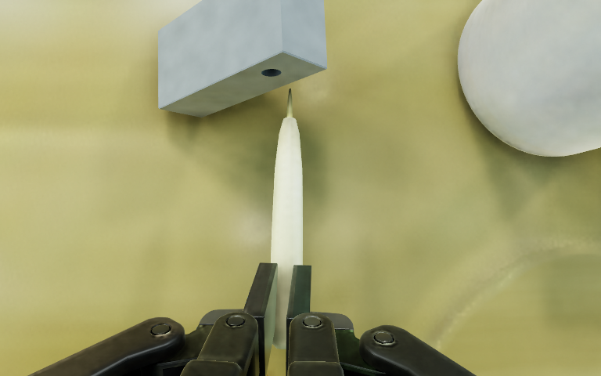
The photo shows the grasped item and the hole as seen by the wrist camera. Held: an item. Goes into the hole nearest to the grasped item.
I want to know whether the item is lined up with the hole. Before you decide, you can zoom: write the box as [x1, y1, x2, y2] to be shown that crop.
[200, 30, 320, 150]
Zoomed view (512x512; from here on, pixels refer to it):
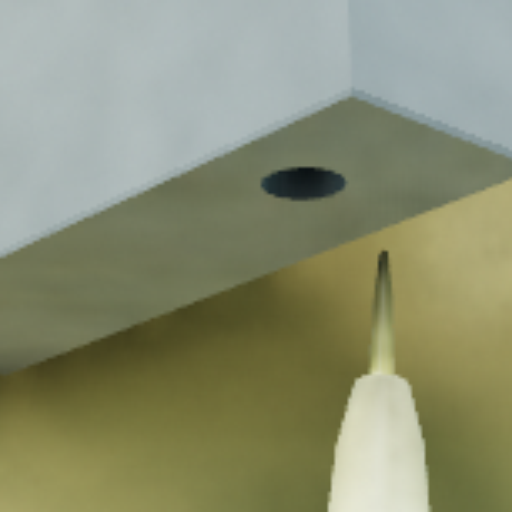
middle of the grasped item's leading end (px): (383, 252)
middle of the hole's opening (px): (303, 183)
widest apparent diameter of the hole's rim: 85 px
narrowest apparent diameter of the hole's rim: 32 px
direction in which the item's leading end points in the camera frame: [0.01, -0.96, 0.30]
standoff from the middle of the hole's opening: 4.4 mm
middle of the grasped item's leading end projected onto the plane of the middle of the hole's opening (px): (382, 209)
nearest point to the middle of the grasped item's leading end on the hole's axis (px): (305, 228)

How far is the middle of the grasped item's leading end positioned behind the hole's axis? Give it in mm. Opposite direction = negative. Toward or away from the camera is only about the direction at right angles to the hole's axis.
7.4

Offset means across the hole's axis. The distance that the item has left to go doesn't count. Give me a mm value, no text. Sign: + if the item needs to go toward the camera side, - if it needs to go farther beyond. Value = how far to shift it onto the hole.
7.4

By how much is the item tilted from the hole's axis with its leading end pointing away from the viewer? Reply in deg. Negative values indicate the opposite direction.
10

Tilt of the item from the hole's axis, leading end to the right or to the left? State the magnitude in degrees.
right, 3°

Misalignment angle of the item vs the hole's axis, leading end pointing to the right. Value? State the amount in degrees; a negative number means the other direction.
3
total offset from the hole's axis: 10.6 mm
